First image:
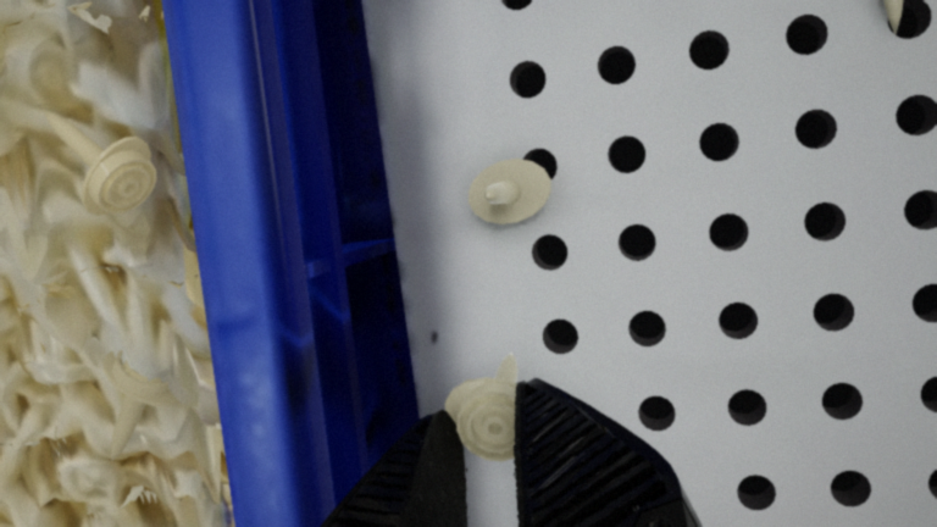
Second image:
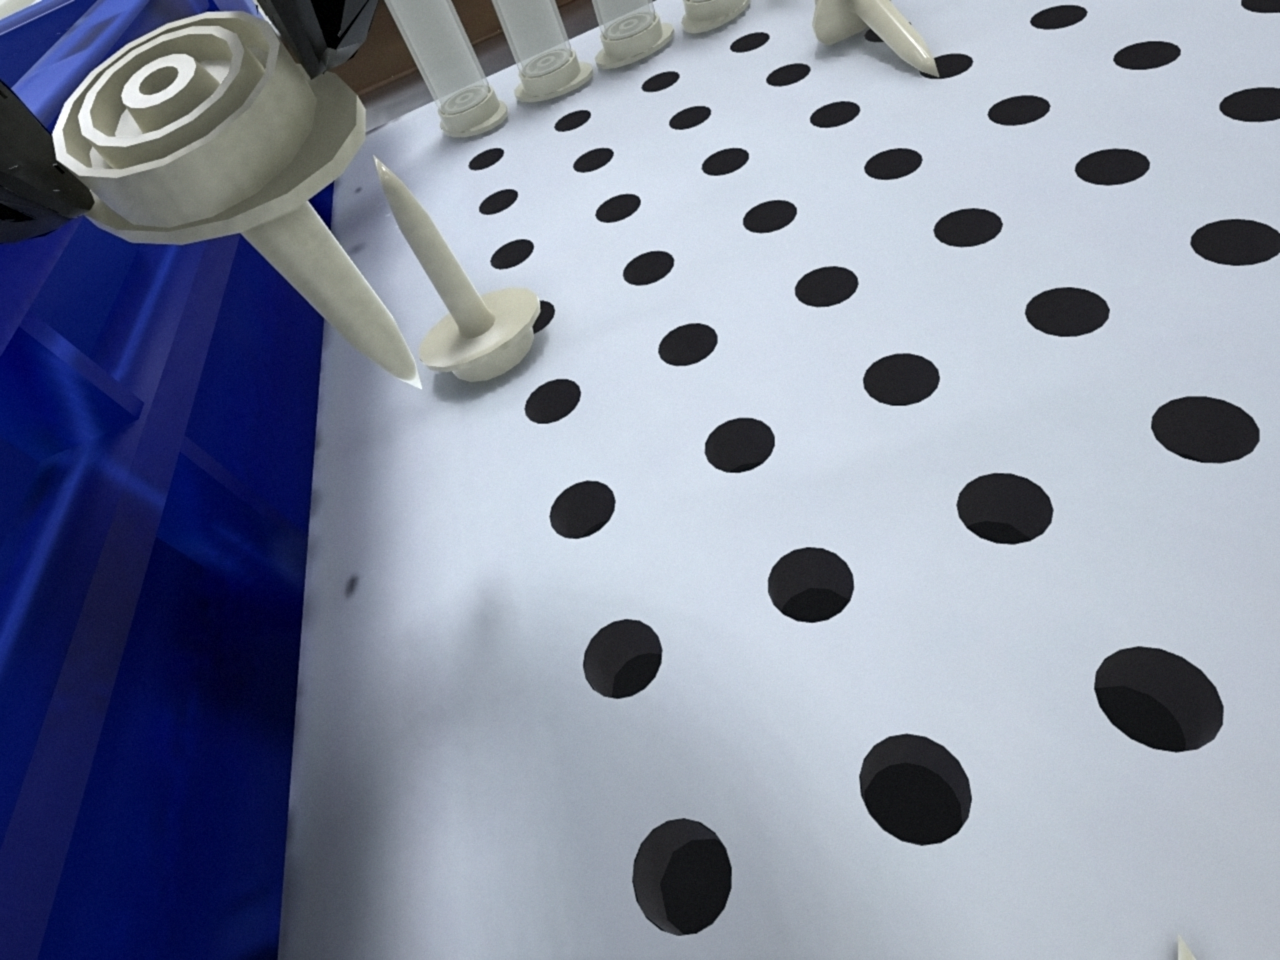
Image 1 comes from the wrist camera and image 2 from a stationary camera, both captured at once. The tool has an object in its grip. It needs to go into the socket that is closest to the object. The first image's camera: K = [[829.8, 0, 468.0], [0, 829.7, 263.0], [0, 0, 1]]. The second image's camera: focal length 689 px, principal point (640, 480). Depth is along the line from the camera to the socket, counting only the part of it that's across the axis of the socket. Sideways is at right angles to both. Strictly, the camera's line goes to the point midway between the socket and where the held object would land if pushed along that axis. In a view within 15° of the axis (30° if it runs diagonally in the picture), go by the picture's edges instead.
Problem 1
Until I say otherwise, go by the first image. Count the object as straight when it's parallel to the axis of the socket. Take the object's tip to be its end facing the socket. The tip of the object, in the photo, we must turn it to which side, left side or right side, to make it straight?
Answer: right
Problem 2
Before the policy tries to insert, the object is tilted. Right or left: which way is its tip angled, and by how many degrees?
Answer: Left, 3.9 degrees
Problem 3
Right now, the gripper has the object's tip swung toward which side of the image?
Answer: Left
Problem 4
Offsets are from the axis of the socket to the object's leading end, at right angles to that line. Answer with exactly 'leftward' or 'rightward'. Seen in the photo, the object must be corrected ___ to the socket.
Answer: rightward
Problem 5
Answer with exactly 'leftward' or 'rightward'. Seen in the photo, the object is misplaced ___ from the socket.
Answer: leftward
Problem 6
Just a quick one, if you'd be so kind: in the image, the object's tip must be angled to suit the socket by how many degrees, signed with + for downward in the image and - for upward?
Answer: +12.2°
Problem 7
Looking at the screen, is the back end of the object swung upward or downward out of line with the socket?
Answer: downward
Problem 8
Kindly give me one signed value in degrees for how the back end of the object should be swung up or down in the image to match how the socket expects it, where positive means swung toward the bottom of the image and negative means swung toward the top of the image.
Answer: -12.2°
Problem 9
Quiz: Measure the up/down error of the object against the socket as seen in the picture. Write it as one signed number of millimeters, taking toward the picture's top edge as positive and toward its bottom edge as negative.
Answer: +1.3 mm
